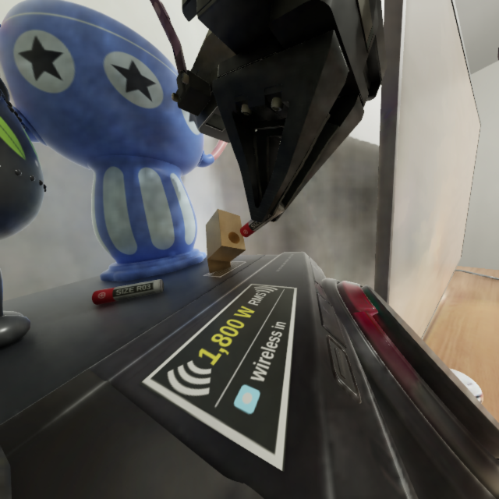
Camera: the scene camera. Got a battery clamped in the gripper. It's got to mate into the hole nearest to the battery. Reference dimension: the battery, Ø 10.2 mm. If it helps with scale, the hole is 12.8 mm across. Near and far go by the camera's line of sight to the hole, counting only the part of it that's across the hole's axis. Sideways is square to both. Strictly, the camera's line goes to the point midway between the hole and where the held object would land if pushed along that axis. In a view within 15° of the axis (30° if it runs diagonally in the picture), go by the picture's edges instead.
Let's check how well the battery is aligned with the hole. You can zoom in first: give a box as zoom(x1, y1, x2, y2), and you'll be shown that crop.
zoom(200, 180, 300, 280)
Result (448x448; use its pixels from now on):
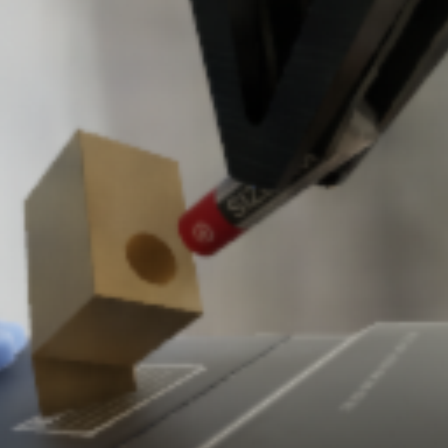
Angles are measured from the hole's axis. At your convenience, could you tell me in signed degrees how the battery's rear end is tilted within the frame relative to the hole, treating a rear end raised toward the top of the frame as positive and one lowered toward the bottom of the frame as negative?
-3°
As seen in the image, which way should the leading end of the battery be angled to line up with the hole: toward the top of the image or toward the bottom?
bottom
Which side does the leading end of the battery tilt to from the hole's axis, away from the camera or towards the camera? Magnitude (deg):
2° away
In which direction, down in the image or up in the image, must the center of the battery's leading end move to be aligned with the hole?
up
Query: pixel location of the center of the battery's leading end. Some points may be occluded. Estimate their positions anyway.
(193, 237)
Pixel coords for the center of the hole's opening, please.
(151, 258)
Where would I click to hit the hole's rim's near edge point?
(135, 273)
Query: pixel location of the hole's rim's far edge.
(167, 244)
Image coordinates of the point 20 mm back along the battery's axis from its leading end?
(257, 188)
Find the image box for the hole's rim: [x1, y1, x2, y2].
[125, 232, 176, 285]
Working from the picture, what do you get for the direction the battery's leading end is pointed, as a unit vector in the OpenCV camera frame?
[-0.61, 0.37, 0.70]
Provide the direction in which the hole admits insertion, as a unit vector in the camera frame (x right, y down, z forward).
[-0.59, 0.43, 0.68]
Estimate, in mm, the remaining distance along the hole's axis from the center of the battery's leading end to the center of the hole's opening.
12 mm
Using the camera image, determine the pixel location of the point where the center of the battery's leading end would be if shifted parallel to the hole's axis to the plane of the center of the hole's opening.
(162, 265)
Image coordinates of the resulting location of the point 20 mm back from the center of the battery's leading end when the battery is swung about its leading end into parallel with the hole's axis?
(256, 182)
